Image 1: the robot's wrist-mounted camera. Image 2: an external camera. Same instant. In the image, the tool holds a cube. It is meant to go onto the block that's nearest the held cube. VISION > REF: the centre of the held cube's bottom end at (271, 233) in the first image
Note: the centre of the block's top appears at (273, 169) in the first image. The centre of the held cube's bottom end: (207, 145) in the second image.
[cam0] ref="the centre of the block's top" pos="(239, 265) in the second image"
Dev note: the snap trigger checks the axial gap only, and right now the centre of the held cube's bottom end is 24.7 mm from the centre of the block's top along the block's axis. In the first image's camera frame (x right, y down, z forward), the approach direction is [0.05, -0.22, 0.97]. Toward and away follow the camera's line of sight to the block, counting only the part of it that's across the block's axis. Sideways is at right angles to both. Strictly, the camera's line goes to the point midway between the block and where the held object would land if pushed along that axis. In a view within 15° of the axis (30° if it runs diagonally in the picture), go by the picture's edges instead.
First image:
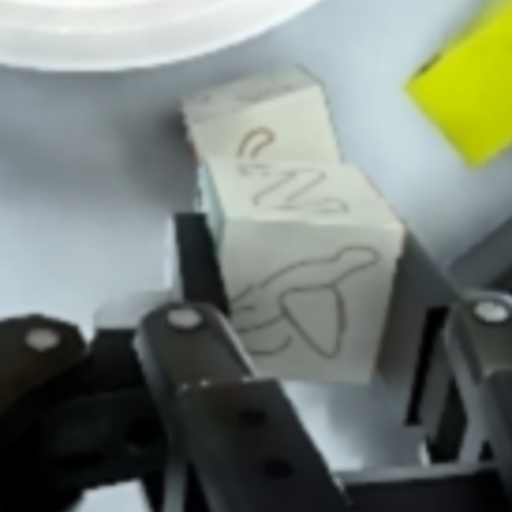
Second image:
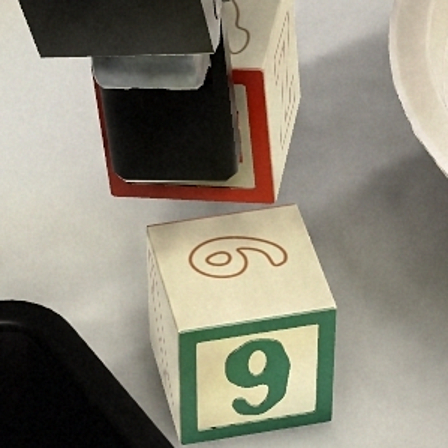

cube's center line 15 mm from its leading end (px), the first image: (285, 267)
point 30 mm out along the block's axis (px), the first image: (299, 211)
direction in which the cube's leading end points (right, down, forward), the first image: [0.02, -0.30, 0.95]
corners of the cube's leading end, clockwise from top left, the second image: (143, 89), (301, 95), (276, 205), (110, 197)
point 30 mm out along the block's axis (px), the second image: (239, 138)
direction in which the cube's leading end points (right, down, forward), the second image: [0.13, 0.72, 0.68]
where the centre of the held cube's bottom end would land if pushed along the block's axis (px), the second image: (208, 248)
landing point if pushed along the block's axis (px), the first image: (253, 196)
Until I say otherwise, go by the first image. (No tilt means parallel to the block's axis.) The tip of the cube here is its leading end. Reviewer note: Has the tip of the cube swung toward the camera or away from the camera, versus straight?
The tip has swung 5° toward the camera.
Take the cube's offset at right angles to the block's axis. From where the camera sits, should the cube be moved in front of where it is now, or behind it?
in front
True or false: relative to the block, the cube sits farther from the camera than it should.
True
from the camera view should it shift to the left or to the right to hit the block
to the right
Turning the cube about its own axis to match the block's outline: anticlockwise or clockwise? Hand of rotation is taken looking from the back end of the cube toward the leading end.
anticlockwise
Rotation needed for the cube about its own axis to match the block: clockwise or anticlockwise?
anticlockwise
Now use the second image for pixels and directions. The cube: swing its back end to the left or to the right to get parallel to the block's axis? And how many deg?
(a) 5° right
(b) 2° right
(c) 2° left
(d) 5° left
a
